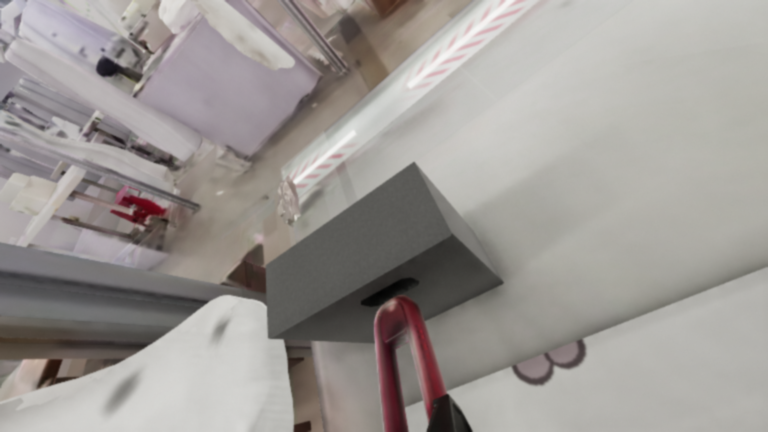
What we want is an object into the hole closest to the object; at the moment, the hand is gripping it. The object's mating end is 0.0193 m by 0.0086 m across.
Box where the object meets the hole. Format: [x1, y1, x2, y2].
[270, 212, 490, 432]
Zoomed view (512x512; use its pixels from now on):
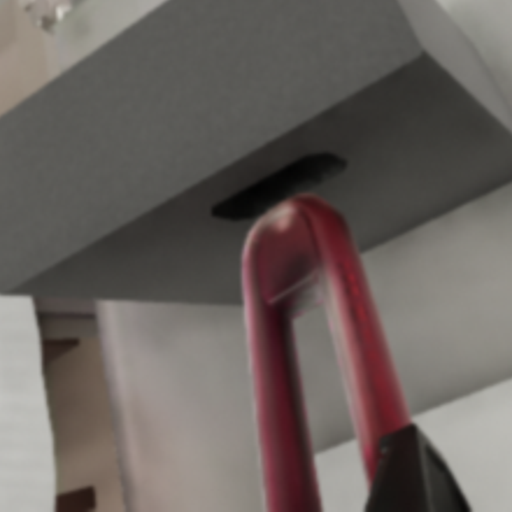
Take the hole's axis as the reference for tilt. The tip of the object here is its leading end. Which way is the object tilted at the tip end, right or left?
Right
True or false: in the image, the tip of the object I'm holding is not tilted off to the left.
True
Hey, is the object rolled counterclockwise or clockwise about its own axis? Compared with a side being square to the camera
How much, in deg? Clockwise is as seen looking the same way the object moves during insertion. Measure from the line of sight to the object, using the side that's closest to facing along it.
32 deg counterclockwise
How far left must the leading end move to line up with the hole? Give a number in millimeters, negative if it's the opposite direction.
0.4
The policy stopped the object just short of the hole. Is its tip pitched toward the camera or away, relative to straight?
Its tip is pitched away from the camera.
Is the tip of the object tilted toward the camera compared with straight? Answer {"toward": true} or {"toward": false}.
{"toward": false}
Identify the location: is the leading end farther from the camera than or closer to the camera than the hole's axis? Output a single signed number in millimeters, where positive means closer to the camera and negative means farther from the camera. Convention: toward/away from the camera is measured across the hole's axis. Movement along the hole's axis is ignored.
0.2
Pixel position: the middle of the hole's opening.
(279, 188)
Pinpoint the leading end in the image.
(288, 208)
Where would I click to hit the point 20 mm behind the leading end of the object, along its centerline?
(310, 324)
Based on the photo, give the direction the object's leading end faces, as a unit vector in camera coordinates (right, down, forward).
[-0.13, -0.57, 0.81]
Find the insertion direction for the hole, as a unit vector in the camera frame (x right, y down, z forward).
[-0.28, -0.77, 0.58]
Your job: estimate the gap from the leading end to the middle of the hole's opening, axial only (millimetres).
3.8
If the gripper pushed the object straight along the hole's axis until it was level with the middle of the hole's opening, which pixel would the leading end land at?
(281, 187)
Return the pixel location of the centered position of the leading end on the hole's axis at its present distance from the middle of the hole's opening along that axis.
(285, 209)
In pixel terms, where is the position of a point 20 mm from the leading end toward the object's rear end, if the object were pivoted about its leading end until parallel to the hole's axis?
(328, 335)
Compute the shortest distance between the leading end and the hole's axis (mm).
0.5
